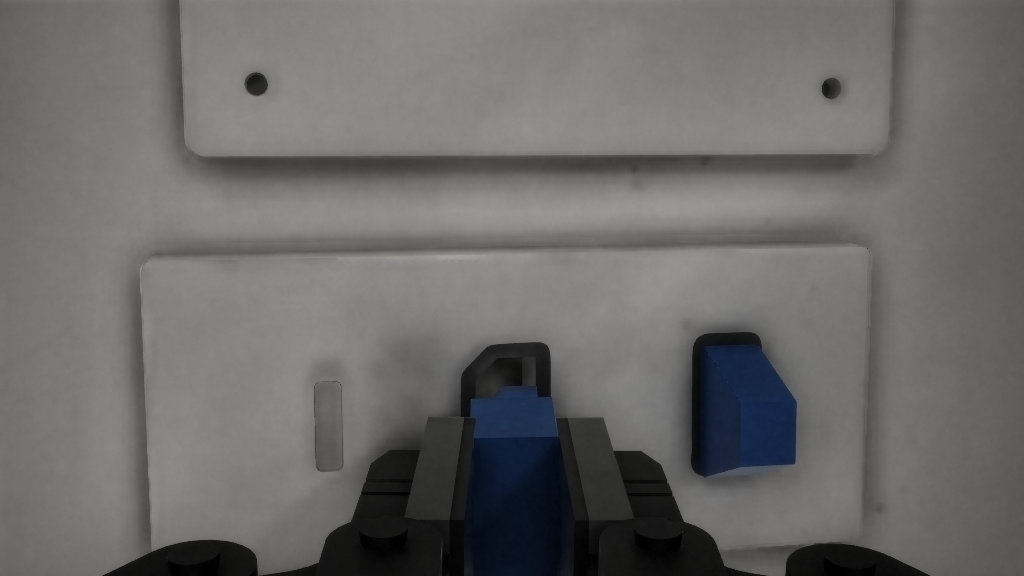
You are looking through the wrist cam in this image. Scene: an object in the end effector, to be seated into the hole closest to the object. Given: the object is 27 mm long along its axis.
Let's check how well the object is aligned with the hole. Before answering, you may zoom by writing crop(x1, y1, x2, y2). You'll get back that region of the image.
crop(350, 266, 660, 576)
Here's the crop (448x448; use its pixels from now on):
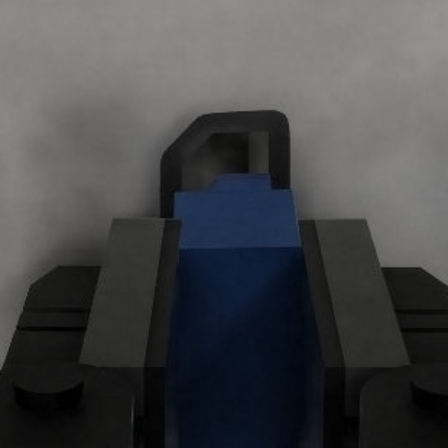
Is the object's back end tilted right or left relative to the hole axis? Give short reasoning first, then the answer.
Leading end at (234, 251)
20 mm back along its center line: (237, 323)
If it were straight, that would be at (272, 303)
The difference has a component of 34.6 px left
At about 10.15 px/mm, that's 34.6 / 10.15 = 3.4 mm
Its back end leans asin(3.4 / 20) = 10° that way, so its leading end points right
Answer: Left
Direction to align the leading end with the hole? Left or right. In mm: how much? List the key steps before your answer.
Leading end at (234, 251), hole at (225, 216)
Gap along the axis ≈ 1.5 mm
Pushed straight in, it lands at (231, 248)
Its miss has a component of 6.0 px right
Scale that way ≈ 8.99 px/mm
Offset = 6.0 / 8.99 = 0.7 mm
Answer: Left, 0.7 mm
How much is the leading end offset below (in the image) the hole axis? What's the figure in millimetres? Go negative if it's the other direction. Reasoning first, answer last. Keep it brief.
Leading end at (234, 251), hole at (225, 216)
Gap along the axis ≈ 1.5 mm
Pushed straight in, it lands at (231, 248)
Its miss has a component of 32.3 px toward the bottom of the picture
Scale that way ≈ 8.93 px/mm
Offset = 32.3 / 8.93 = 3.6 mm
Answer: +3.6
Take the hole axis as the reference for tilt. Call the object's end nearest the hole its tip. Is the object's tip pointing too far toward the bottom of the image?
No
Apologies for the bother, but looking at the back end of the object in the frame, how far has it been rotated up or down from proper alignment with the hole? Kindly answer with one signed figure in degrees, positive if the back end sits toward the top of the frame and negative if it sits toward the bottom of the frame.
-6°
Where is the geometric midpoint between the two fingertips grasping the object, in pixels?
(240, 341)
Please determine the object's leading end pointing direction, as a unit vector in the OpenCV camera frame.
[-0.01, -0.22, 0.98]
